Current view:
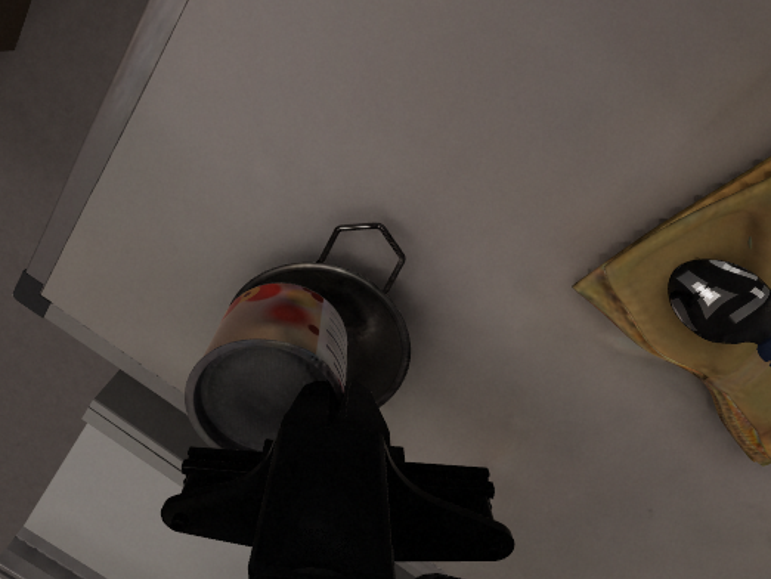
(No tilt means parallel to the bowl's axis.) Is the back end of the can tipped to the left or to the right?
right

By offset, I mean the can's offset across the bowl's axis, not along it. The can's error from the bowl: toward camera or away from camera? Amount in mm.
Toward camera, 7.5 mm.

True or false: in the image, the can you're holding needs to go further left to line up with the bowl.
False

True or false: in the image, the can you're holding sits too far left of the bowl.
True

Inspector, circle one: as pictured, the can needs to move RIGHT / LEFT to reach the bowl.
Right

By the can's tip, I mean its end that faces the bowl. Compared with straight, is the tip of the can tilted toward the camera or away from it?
The tip is tilted 2° away from the camera.

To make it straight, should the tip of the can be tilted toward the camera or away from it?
The tip should be tilted 2° toward the camera.
